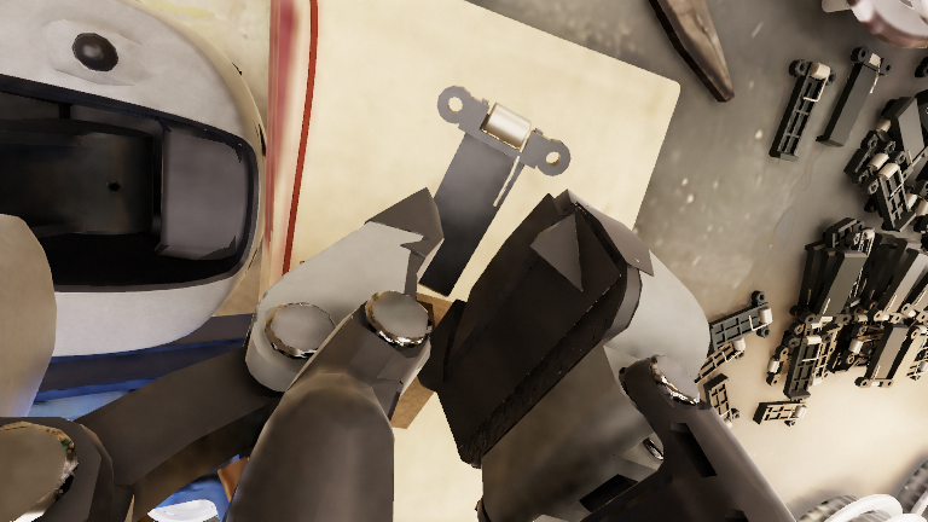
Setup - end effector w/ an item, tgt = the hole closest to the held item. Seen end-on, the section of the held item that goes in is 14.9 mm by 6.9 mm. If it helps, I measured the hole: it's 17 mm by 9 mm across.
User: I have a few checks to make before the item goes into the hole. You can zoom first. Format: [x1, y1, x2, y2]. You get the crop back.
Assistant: [250, 70, 580, 400]
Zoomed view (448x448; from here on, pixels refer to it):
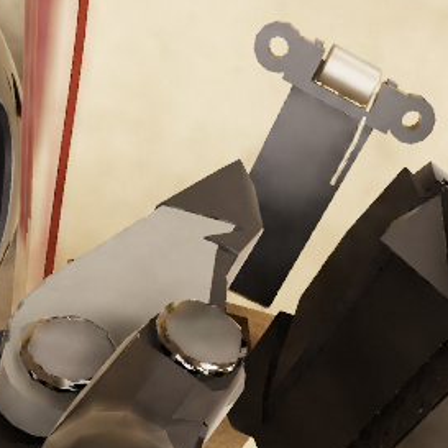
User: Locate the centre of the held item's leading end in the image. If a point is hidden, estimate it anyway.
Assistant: (233, 288)
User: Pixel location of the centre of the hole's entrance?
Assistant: (212, 323)
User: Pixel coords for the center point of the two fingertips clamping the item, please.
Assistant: (264, 226)
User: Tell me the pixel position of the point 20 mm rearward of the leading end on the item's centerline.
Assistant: (279, 204)
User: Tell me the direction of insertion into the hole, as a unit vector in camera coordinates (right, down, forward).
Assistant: [-0.46, 0.73, 0.50]
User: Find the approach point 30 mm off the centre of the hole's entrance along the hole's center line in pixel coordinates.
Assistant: (278, 209)
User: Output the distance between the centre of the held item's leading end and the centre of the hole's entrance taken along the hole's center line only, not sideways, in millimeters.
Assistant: 10.2
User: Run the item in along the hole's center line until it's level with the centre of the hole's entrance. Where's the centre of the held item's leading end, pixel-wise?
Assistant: (213, 323)
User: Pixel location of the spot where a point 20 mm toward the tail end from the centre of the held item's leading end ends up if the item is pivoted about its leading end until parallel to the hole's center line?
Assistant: (280, 209)
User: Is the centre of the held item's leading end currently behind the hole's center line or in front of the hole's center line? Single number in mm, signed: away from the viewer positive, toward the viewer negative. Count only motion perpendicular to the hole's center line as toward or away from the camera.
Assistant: 0.1
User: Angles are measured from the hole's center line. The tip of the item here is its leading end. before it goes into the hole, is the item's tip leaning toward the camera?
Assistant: yes
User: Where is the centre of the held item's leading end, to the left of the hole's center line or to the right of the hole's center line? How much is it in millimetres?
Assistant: 0.3 mm right
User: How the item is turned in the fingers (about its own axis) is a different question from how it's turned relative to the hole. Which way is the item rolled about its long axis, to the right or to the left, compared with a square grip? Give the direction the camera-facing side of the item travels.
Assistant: Left
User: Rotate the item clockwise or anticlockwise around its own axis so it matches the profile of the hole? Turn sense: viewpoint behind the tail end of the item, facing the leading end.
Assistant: Anticlockwise
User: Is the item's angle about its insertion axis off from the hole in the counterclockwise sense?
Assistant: No.
